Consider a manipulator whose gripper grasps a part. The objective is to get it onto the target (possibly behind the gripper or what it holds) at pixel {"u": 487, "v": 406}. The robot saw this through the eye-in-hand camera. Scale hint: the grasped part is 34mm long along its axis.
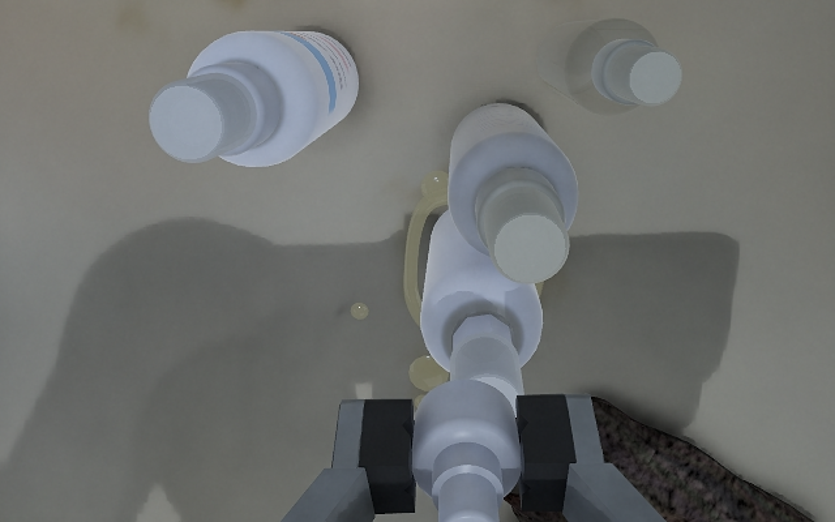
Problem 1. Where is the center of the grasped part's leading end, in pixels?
(464, 423)

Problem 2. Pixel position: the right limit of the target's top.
(523, 405)

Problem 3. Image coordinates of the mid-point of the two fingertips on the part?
(464, 408)

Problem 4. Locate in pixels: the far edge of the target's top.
(489, 437)

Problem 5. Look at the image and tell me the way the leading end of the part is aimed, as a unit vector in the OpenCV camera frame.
[0.04, -0.36, 0.93]

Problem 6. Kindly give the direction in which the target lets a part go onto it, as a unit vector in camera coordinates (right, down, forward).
[0.06, -0.31, 0.95]

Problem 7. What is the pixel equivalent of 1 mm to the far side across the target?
3.8

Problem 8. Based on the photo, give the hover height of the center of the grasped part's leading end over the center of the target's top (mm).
12.2

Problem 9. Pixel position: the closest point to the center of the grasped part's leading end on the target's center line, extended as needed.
(490, 434)

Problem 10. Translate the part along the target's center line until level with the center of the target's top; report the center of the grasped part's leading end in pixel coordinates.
(464, 395)

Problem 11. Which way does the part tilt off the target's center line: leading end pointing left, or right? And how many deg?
1 deg left

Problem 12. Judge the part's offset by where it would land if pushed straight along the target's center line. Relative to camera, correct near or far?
Far
